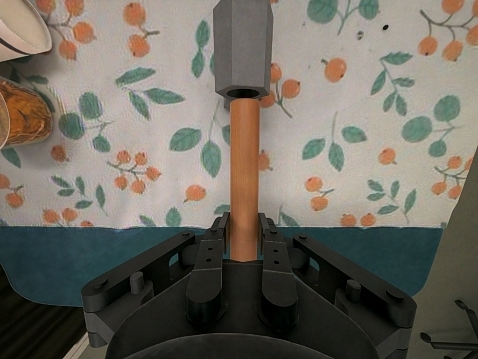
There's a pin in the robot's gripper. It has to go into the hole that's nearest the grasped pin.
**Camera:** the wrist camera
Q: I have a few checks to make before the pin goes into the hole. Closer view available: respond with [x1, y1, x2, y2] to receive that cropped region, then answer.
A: [160, 50, 330, 220]
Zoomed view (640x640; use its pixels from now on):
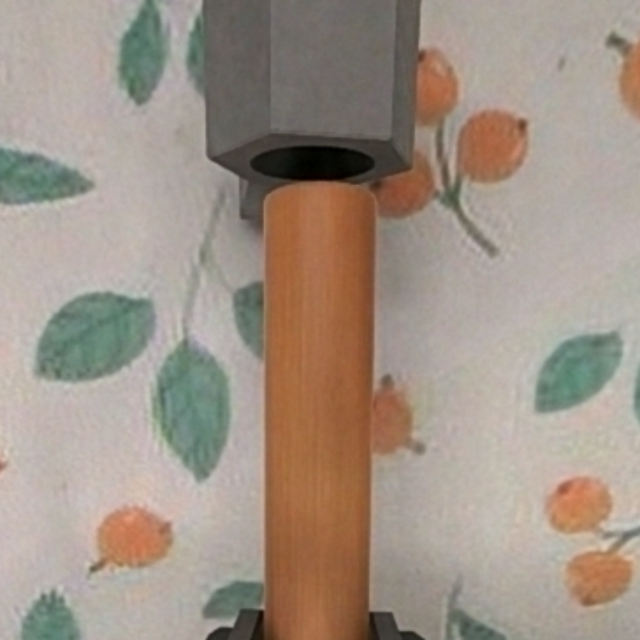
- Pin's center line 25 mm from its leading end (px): (319, 314)
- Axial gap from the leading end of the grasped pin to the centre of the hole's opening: 7 mm
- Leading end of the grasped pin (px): (320, 199)
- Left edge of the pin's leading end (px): (262, 199)
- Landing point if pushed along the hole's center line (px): (320, 166)
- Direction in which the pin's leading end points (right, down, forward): [0.01, -0.99, -0.16]
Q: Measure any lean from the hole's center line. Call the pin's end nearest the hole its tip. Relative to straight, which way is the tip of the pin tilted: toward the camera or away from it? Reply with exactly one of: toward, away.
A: away
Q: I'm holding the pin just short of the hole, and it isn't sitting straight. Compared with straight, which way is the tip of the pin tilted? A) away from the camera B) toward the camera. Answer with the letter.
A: A
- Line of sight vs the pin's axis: 74 deg
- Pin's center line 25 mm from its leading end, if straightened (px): (318, 315)
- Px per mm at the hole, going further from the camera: 1.3
